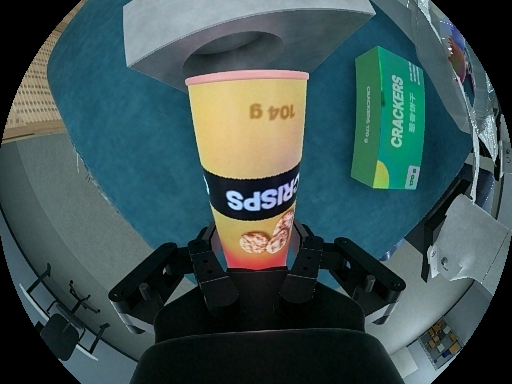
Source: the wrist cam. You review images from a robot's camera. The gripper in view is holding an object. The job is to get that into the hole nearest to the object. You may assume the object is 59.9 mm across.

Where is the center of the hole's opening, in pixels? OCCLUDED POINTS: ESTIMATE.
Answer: (234, 59)
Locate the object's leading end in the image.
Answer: (246, 72)
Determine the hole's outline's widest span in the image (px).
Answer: 106 px
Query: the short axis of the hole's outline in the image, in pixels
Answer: 41 px
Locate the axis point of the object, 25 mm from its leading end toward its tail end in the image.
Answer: (249, 118)
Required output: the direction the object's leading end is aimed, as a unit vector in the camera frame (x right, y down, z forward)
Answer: [-0.03, -0.80, -0.60]
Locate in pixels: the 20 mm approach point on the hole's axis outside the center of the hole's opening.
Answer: (242, 87)
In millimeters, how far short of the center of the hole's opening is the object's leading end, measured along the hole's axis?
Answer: 18 mm
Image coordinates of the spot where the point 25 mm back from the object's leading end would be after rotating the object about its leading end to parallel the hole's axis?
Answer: (260, 117)
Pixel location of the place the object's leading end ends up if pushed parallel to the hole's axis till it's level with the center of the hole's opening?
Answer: (237, 43)
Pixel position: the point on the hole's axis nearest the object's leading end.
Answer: (241, 84)
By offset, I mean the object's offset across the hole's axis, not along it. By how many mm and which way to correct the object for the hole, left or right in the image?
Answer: 5 mm left
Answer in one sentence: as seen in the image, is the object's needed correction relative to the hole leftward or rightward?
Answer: Its needed correction is leftward.
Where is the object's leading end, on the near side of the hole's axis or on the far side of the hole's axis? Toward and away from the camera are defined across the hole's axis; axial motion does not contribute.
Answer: Near side
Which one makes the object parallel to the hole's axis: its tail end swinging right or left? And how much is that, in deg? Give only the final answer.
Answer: Right, 13°
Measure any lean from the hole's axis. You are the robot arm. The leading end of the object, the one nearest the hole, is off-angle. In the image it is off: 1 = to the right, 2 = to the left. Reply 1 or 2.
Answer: 1
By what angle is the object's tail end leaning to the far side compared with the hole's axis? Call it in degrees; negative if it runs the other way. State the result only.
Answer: 18
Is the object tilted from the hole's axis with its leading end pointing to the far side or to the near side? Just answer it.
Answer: Near side
